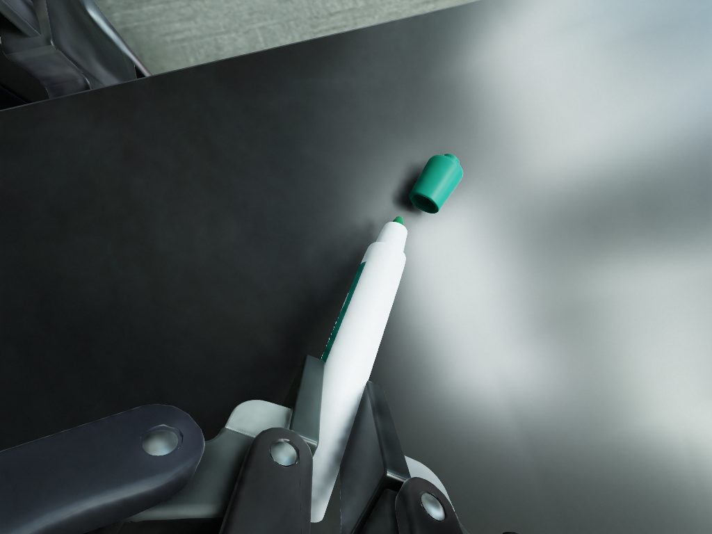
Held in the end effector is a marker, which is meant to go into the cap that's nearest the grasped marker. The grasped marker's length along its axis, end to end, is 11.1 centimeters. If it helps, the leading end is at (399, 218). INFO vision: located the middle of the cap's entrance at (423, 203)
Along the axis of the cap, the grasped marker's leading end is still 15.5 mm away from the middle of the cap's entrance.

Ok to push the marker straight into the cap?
Not yet. Tilt the marker's rear end 12 degrees left and 19 degrees farther from the camera, pivoting on its leading end. Move the marker 0.5 cm right and 0.6 cm farther from the camera. Then push it straight in.
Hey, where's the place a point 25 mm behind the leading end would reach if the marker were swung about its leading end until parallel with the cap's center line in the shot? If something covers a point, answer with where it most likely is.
(370, 261)
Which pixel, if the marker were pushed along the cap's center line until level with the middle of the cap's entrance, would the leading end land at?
(417, 192)
